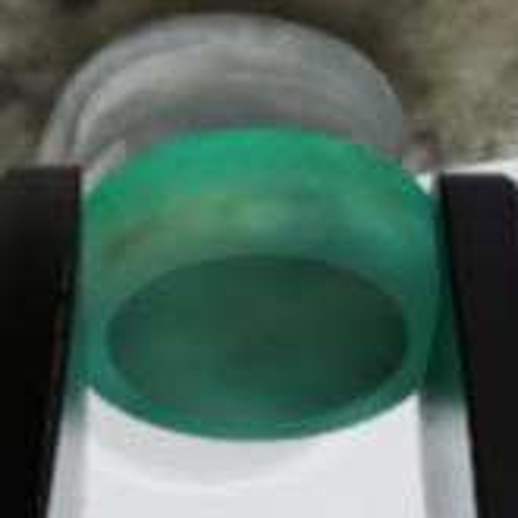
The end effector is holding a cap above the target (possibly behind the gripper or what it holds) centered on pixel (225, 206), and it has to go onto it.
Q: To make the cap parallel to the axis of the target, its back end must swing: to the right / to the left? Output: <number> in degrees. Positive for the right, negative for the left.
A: -1

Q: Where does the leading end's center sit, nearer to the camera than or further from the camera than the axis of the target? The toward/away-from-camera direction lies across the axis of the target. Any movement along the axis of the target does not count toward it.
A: Nearer

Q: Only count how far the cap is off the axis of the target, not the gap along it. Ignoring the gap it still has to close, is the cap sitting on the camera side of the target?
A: Yes

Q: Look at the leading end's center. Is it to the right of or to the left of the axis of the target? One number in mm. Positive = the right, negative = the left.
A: 2.8

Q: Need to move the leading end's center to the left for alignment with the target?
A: Yes

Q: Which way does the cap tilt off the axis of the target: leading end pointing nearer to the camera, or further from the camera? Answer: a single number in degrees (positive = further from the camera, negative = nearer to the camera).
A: 0

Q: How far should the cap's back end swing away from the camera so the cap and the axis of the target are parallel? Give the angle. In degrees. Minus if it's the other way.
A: 0

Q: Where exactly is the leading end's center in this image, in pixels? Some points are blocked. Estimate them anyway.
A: [258, 246]

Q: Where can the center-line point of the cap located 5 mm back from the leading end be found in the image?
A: [258, 299]

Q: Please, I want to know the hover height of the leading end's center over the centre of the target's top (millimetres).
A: 5.5

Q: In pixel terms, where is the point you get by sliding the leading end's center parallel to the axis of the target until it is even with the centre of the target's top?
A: [258, 193]
